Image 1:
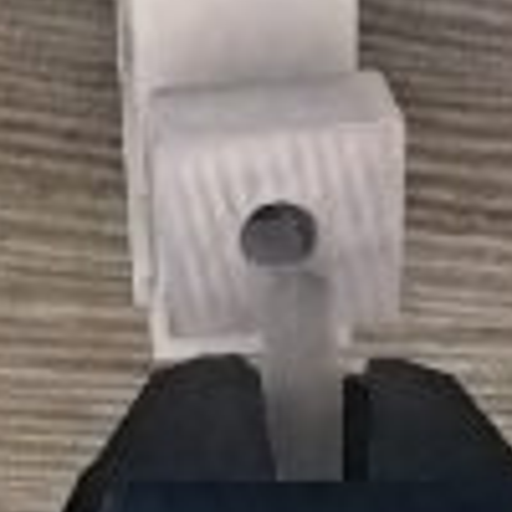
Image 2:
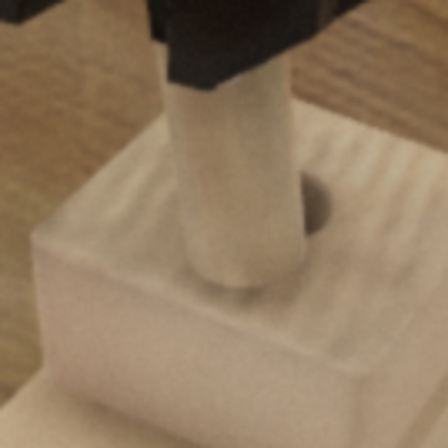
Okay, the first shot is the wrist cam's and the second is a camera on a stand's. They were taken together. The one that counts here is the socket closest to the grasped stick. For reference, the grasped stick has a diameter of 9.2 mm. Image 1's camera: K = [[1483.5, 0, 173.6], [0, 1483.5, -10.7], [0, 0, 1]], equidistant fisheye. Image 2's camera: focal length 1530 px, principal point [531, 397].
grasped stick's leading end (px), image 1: [299, 299]
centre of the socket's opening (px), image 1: [278, 238]
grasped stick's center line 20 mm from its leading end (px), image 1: [301, 394]
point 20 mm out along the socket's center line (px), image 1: [302, 326]
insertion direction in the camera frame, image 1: [-0.07, -0.35, 0.93]
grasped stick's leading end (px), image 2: [248, 254]
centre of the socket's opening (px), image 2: [275, 200]
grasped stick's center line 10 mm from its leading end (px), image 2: [234, 148]
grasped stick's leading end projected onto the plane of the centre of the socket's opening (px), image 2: [248, 265]
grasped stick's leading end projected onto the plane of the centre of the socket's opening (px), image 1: [297, 294]
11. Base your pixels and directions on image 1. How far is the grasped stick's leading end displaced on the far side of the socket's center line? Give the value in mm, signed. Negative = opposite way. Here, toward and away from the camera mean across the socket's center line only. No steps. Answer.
9
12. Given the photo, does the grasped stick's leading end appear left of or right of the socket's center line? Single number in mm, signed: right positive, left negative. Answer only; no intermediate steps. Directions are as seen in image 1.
0
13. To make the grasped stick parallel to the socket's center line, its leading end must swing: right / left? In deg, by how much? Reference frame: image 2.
left, 7°
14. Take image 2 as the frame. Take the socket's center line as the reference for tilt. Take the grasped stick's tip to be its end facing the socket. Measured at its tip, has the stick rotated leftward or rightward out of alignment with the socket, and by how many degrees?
Rightward, 7°
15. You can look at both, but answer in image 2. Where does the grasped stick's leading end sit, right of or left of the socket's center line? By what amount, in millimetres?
left, 2 mm
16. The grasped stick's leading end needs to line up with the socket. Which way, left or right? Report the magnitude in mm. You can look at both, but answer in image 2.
right, 2 mm
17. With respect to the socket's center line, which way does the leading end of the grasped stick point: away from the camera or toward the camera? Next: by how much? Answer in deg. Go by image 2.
toward, 3°
